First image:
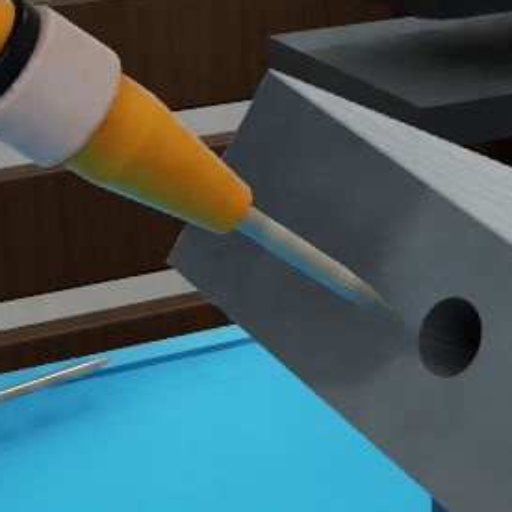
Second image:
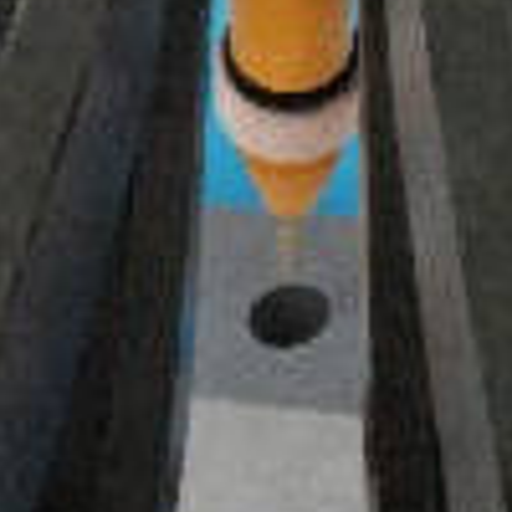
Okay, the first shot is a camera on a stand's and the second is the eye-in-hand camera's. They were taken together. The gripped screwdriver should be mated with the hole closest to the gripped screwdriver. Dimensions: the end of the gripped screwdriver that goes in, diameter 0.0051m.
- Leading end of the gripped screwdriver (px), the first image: (389, 311)
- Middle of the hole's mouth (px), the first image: (449, 337)
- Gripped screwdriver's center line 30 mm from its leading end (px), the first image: (119, 136)
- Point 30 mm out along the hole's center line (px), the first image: (203, 267)
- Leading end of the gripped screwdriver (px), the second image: (290, 277)
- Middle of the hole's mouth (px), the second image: (289, 315)
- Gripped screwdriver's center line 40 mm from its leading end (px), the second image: (290, 64)
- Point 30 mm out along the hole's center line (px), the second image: (205, 110)
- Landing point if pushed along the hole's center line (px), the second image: (307, 319)
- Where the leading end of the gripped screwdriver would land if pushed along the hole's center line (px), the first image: (439, 325)
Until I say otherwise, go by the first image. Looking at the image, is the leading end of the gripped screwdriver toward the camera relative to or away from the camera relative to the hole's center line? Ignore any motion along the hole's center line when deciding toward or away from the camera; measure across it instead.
Away
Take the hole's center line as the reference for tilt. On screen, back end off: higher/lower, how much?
Higher, 14°
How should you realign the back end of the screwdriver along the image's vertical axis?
Tilt it down
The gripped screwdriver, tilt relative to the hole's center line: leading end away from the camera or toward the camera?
Toward
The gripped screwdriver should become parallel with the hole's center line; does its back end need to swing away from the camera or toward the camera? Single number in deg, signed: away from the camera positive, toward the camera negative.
-12
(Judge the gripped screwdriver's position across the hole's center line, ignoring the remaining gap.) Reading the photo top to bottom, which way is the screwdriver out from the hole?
Toward the top
